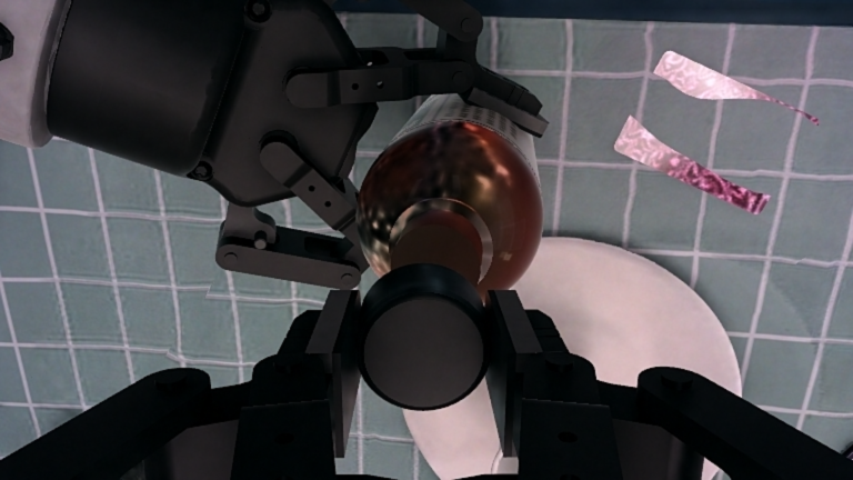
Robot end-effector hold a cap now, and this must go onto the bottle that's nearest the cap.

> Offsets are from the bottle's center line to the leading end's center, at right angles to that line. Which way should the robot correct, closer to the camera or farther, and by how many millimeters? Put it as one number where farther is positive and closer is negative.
-4.0 mm

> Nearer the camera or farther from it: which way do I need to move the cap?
Nearer the camera.

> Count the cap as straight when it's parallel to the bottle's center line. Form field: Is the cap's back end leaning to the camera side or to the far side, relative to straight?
The back end leans 3° to the camera side.

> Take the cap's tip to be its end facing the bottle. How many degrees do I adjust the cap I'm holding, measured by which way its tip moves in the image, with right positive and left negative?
7°

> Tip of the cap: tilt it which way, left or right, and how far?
7° to the right

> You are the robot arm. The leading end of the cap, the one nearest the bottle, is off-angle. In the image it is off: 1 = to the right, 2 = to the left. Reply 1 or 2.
2
